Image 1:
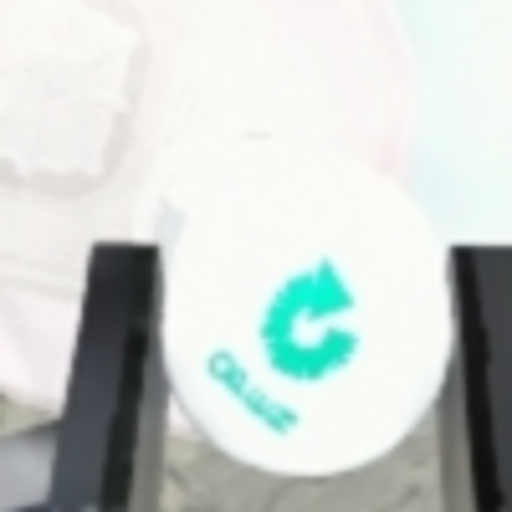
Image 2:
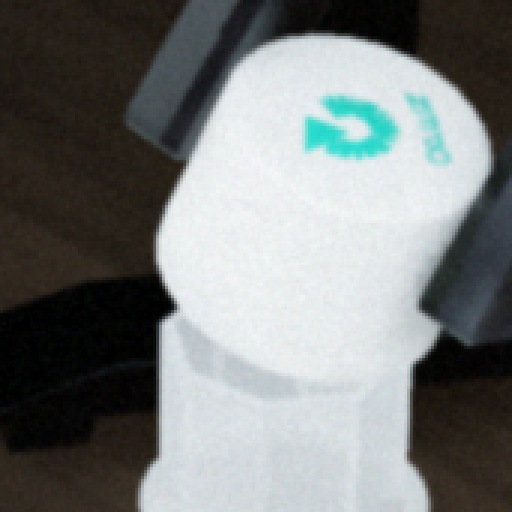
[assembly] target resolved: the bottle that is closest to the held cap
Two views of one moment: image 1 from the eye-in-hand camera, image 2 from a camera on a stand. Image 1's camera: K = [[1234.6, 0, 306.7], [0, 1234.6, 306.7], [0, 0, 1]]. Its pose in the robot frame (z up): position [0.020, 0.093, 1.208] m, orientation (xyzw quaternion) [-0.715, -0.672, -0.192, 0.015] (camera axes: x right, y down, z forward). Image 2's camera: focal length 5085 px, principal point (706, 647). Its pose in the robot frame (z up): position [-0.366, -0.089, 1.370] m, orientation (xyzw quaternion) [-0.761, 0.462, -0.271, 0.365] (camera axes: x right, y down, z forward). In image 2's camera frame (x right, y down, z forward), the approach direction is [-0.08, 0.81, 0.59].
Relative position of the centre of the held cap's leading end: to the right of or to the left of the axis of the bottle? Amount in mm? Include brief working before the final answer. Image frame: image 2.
Leading end at (300, 279), bottle at (285, 338)
Gap along the axis ≈ 6.3 mm
Pushed straight on, it lands at (298, 328)
Its miss has a component of 12.4 px to the right
Scale that way ≈ 9.07 px/mm
Offset = 12.4 / 9.07 = 1.4 mm
Answer: Right, 1.4 mm
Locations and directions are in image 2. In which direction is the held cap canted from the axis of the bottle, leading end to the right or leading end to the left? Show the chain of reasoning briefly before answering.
Leading end at (300, 279)
20 mm back along its center line: (350, 144)
If it were straight, that would be at (305, 121)
The difference has a component of 45.0 px to the right
At about 9.32 px/mm, that's 45.0 / 9.32 = 4.8 mm
Its rear end leans asin(4.8 / 20) = 14° that way, so its leading end points to the left
Answer: Left
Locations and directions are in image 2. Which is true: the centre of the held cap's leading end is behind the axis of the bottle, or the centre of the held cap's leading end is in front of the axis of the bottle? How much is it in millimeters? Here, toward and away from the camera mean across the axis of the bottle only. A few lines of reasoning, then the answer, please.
Image 2: leading end at (300, 279), bottle at (285, 338)
Image 1: leading end at (308, 291), bottle at (293, 259)
Let g be the gap along the axis, d the offset away from image 2's camera, and s the offset to the right in image 2
s ≈ 1.4 mm
In image 2 it looks 6.5 mm out along the axis: 0.84 g + 0.54 d = 6.5
In image 1 it looks 3.6 mm out along the axis: 0.35 g + 0.86 d - 0.37 s = 3.6
Solving: g = 6.3 mm, d = 2.2 mm
Answer: Behind, 2.2 mm
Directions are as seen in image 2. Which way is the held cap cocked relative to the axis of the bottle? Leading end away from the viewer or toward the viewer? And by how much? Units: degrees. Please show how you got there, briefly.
If it were straight, the held cap would be seen about 58° from end-on
It's seen about 50° from end-on
Its rear end leans 58 - 50 = 8° toward the viewer, so its leading end points away from the viewer
Answer: Away, 8°
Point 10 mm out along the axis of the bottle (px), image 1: (318, 277)
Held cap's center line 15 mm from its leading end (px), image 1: (309, 322)
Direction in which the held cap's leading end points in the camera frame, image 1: [-0.01, -0.24, 0.97]
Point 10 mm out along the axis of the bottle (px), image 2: (288, 261)
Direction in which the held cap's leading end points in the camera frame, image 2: [-0.32, 0.68, 0.66]
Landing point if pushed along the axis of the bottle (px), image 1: (293, 280)
